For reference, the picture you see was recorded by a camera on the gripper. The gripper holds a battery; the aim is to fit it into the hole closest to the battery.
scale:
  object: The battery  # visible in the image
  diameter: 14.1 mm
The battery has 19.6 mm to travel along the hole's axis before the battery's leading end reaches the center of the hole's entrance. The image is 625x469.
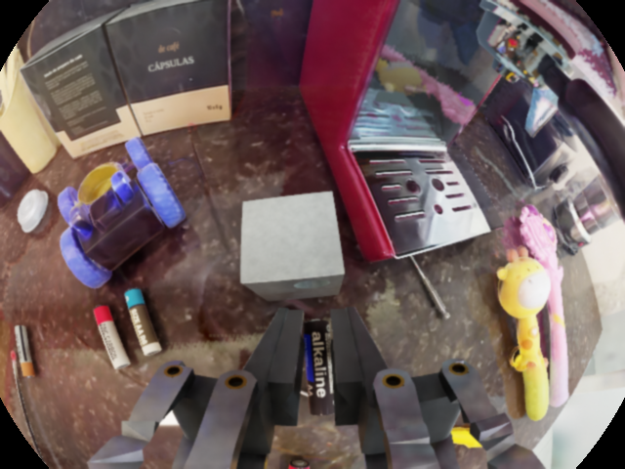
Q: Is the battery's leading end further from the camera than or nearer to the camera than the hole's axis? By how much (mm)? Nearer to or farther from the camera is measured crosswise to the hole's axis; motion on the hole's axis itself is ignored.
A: Hard to tell from this view: probably between 4.0 mm nearer and 7.0 mm further. I'd look again from closer, or from another side.
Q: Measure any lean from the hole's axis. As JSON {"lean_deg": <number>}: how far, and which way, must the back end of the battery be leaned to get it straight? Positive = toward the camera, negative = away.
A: {"lean_deg": -5}
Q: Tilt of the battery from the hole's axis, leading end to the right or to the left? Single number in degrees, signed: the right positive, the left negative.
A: 1
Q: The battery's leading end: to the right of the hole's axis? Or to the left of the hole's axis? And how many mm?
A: Right, 0.2 mm
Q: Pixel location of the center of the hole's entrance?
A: x=311, y=284
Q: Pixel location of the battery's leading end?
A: x=315, y=319
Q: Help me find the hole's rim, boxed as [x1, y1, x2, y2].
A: [294, 279, 329, 288]
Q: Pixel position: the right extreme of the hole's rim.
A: x=329, y=282
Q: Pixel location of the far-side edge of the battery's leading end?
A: x=315, y=321
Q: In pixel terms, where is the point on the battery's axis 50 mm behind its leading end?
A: x=323, y=412
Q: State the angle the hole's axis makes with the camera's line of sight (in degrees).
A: 77°
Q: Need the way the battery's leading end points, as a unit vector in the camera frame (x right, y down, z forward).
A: [-0.08, -0.87, 0.49]
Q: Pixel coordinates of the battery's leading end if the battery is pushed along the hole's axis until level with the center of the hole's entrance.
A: x=312, y=284
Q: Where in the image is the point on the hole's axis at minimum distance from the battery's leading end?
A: x=315, y=320
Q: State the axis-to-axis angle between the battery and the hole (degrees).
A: 5°
